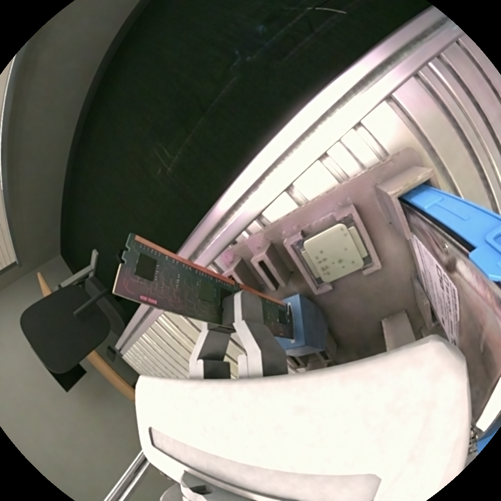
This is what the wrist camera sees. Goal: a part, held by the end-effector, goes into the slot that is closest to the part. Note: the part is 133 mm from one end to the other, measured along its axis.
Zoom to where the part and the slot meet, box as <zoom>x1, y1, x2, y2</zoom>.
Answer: <zoom>160, 230, 330, 400</zoom>
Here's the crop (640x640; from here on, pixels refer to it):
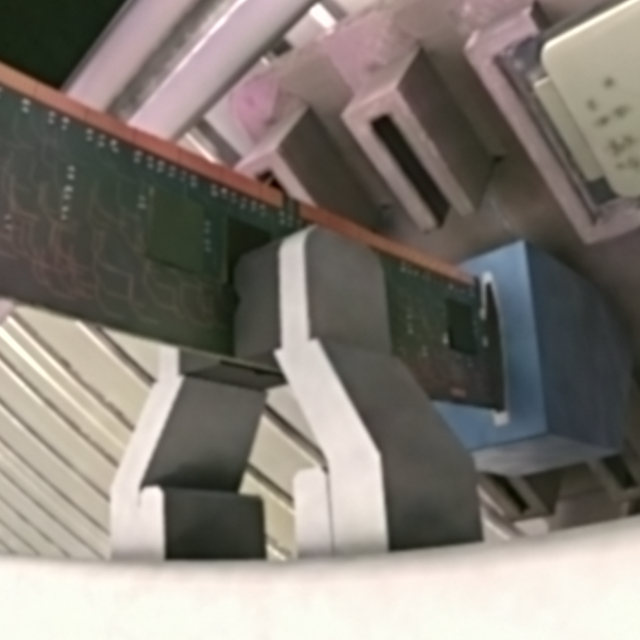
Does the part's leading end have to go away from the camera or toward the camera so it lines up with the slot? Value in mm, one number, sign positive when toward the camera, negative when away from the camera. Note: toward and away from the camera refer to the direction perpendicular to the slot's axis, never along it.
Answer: 0.1
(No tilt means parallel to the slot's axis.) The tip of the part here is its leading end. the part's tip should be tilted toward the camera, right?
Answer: yes
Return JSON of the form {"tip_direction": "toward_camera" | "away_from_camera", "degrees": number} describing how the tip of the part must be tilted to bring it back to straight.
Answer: {"tip_direction": "toward_camera", "degrees": 3}
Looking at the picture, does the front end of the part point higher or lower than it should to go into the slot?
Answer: higher
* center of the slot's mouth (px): [494, 345]
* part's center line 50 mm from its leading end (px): [335, 297]
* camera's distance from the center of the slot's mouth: 18.0 cm
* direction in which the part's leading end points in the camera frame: [0.65, 0.40, 0.64]
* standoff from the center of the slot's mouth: 3.3 mm
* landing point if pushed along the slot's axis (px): [494, 345]
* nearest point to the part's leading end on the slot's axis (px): [486, 342]
